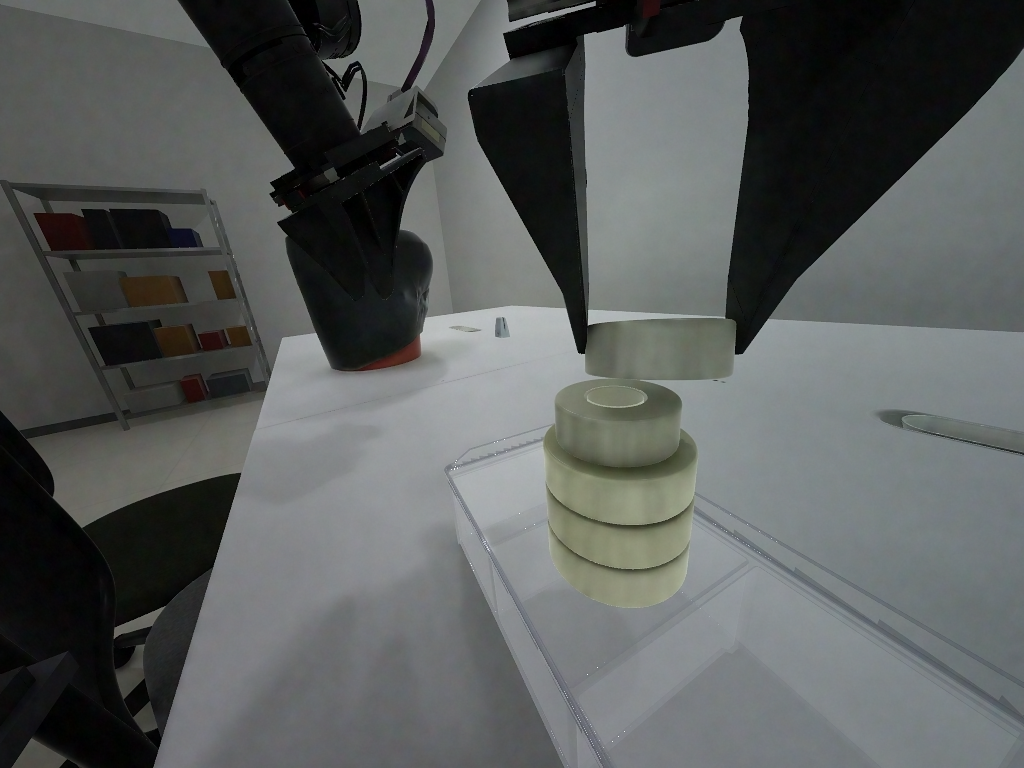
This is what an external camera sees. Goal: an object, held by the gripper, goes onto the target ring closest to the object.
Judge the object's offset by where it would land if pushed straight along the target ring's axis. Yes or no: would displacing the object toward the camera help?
No
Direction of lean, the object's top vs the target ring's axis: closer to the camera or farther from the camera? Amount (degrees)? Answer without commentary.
12 degrees farther
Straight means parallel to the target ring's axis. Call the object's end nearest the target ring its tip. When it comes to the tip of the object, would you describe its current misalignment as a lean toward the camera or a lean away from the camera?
Toward
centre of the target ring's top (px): (614, 395)
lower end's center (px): (653, 374)
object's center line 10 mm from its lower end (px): (653, 346)
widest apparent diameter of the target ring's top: 127 px
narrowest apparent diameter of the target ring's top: 44 px
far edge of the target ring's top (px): (617, 377)
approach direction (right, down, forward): [0.08, 0.95, 0.31]
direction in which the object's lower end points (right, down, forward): [0.01, 0.99, 0.11]
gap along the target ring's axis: 10.5 mm
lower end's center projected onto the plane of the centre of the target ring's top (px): (651, 401)
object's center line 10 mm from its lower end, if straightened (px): (654, 346)
